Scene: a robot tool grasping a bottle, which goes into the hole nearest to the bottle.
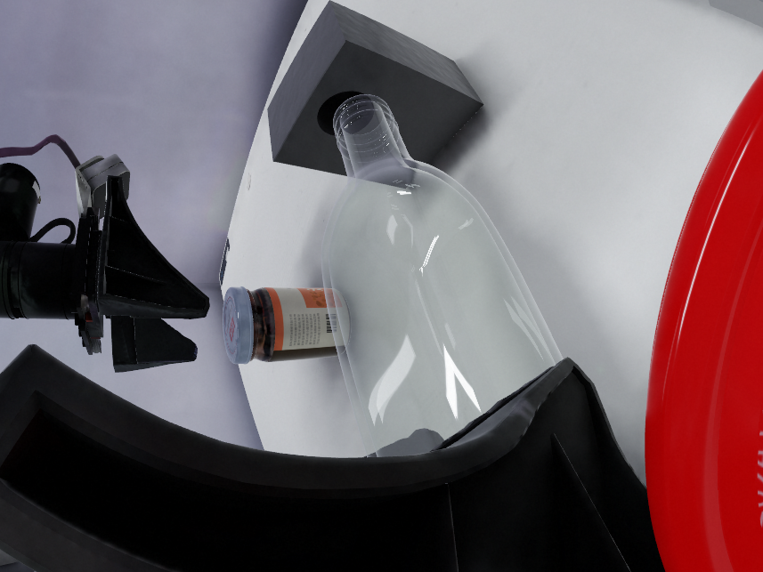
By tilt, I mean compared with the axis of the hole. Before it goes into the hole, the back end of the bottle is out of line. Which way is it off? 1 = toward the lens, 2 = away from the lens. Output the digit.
1
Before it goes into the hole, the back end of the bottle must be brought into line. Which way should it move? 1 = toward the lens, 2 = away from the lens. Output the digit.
2
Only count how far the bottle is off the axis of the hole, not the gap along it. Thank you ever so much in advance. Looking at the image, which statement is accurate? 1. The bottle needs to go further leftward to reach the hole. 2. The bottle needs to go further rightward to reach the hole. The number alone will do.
1
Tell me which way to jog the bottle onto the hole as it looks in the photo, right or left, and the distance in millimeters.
Left, 7.0 millimeters
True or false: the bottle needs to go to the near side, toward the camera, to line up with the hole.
False
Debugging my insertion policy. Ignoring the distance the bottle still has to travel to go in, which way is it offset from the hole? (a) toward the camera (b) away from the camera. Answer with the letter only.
a
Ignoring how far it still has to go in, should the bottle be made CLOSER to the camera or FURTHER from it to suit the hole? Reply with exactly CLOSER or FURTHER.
FURTHER
